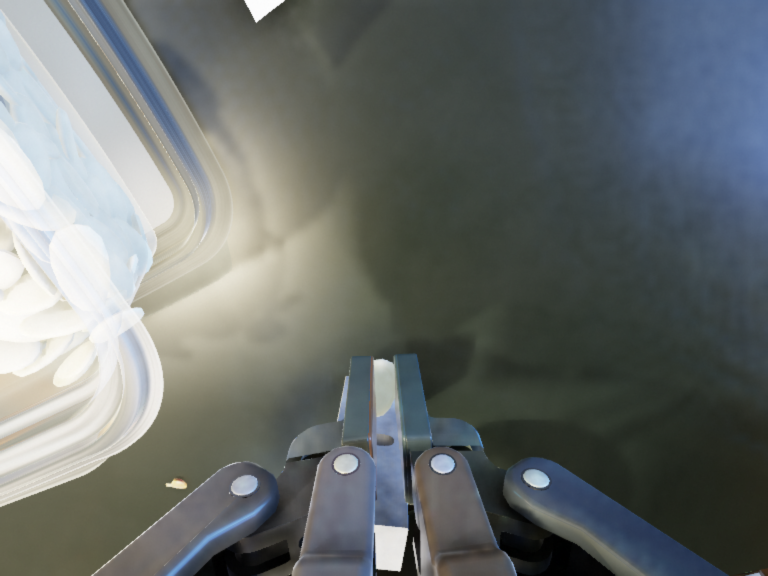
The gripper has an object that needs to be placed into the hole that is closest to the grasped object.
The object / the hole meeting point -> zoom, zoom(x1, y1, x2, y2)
zoom(310, 350, 440, 480)
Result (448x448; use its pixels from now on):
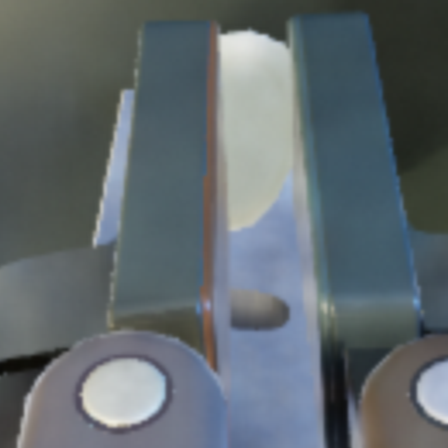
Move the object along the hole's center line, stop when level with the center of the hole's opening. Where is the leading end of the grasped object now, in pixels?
[217, 299]
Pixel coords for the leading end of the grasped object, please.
[225, 229]
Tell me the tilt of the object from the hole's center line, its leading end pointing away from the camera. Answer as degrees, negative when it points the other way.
-7
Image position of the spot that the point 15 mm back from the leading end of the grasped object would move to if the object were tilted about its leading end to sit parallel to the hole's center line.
[240, 101]
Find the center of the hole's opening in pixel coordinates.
[216, 306]
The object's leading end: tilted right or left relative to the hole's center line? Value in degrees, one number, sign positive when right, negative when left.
0
